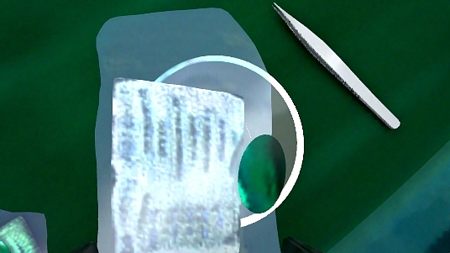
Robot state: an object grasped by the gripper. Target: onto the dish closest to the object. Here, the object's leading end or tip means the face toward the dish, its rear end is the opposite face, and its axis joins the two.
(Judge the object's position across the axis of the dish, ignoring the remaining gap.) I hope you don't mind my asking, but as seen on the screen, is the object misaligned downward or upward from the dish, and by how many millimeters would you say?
Downward, 2.1 mm
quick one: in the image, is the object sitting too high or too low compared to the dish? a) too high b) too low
b
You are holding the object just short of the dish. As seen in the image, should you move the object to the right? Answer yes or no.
Yes
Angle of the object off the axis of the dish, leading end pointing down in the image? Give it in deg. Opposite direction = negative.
-1
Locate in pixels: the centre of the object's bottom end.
x=188, y=139
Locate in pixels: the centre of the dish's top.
x=217, y=134
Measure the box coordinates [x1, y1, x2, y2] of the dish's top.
[130, 54, 304, 229]
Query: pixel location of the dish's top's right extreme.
x=304, y=134
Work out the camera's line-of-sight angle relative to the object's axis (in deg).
5°
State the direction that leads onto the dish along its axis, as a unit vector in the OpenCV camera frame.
[-0.01, 0.24, 0.97]
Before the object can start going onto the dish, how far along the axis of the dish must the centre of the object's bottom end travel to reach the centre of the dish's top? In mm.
Hard to tell when looking along the axis: roughly 0 to 4 mm. A side view would settle it.
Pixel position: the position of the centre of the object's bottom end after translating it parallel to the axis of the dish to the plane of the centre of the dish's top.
x=188, y=140
